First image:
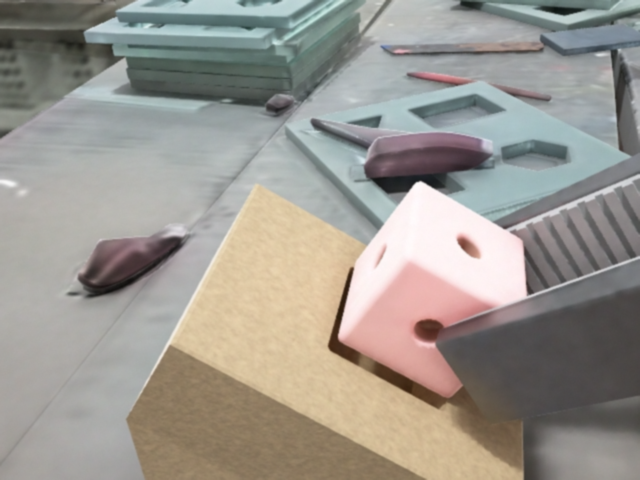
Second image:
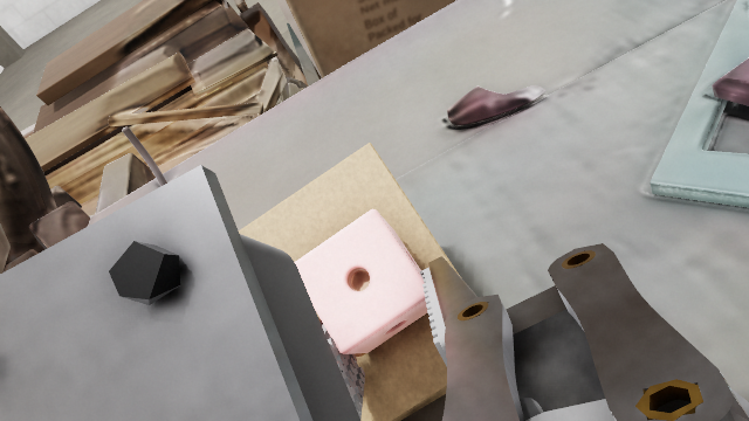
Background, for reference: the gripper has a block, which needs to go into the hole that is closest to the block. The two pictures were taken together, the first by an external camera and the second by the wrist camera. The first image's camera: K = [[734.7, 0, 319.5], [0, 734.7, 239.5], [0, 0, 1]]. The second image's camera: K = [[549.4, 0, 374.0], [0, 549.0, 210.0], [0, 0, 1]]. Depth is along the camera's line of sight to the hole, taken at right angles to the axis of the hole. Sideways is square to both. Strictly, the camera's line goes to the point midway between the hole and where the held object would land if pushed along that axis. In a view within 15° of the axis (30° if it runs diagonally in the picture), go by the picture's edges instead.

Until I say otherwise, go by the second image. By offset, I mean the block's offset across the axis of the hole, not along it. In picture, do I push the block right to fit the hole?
No

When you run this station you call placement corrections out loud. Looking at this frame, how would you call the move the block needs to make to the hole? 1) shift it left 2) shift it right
1

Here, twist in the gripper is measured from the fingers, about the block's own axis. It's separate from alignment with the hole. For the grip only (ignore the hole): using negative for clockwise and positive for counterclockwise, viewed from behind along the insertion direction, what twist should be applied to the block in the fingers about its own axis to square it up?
-8°

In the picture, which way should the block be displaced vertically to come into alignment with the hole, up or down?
Down
